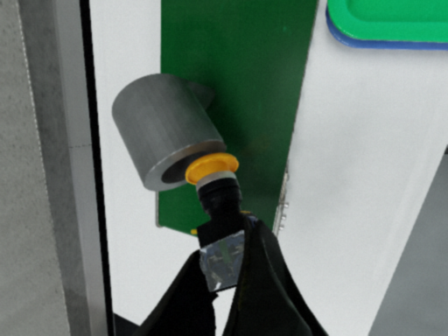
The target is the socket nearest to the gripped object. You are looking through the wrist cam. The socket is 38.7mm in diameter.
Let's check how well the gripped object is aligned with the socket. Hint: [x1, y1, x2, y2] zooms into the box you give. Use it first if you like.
[120, 90, 350, 320]
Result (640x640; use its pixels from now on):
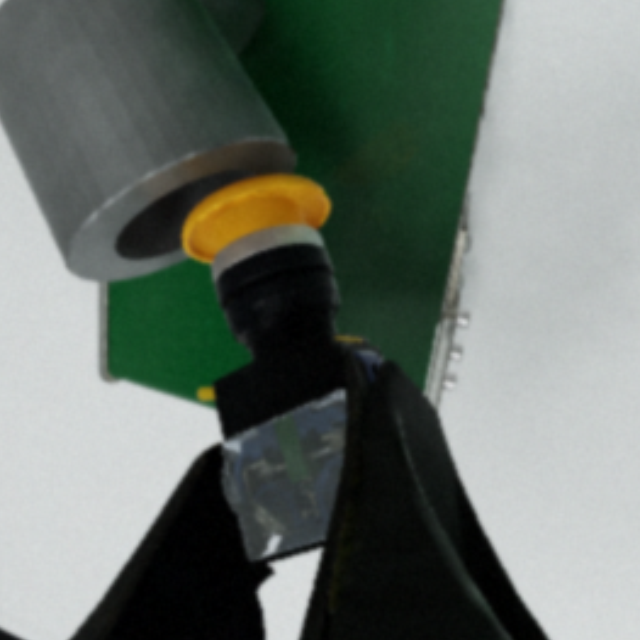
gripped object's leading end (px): (253, 209)
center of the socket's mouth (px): (190, 217)
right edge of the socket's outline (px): (259, 179)
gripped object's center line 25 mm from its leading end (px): (280, 299)
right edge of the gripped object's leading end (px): (318, 187)
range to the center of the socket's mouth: 13.9 cm
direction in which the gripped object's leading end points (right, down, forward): [-0.29, -0.85, 0.45]
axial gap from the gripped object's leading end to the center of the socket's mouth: 4.6 mm
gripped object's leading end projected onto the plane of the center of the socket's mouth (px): (244, 195)
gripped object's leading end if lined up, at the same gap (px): (198, 232)
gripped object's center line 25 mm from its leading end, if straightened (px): (302, 294)
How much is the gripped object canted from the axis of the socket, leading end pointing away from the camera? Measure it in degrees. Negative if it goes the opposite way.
+10.3
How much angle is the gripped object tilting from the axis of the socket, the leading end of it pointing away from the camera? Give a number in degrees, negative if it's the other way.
+10.3
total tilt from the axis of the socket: 16.0°
